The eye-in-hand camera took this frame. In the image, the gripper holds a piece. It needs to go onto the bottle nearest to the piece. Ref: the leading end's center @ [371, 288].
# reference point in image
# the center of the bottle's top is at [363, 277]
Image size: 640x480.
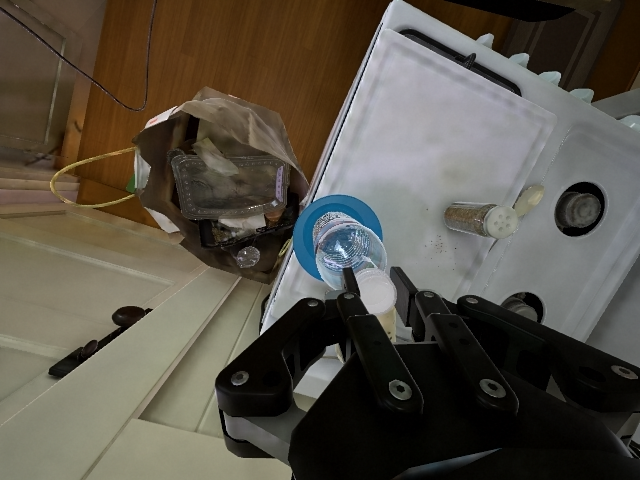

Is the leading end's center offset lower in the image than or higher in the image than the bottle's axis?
lower

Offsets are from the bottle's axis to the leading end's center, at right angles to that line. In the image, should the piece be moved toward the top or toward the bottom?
Top

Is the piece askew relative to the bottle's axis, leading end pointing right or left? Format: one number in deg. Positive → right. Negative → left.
4

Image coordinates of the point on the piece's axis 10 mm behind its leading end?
[374, 293]

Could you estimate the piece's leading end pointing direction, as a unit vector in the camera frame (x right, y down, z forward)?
[0.01, -0.15, 0.99]

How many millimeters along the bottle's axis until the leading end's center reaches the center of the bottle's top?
10 mm

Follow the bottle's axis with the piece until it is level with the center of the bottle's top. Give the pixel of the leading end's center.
[367, 282]
